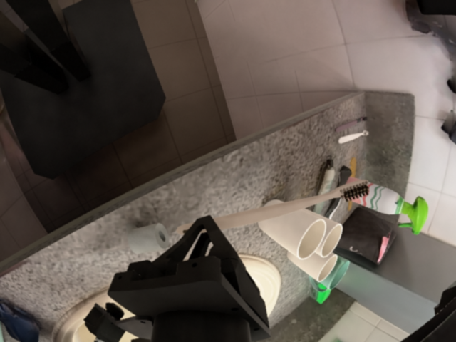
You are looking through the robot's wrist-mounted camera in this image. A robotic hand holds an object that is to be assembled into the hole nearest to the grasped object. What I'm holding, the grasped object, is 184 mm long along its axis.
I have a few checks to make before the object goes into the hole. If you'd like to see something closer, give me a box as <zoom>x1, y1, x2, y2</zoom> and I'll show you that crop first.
<zoom>120, 190, 220, 290</zoom>
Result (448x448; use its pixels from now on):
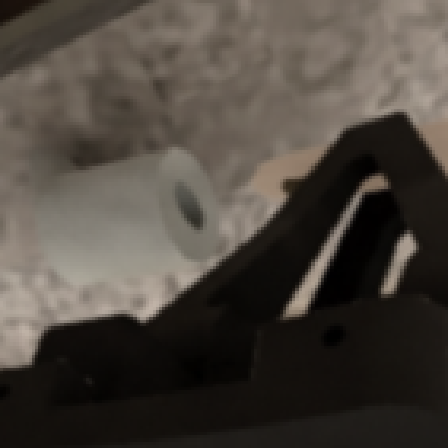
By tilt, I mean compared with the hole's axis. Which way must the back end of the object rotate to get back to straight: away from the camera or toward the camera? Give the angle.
Away from the camera, 10°
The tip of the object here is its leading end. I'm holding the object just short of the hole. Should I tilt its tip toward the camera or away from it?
Toward the camera.
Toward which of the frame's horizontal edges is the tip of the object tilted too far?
Toward the top edge
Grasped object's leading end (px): (257, 183)
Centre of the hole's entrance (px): (189, 206)
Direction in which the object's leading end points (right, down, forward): [-0.92, 0.28, 0.28]
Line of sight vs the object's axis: 56°
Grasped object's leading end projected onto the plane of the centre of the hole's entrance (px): (187, 199)
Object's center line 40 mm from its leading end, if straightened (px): (422, 143)
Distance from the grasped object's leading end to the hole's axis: 1.6 mm
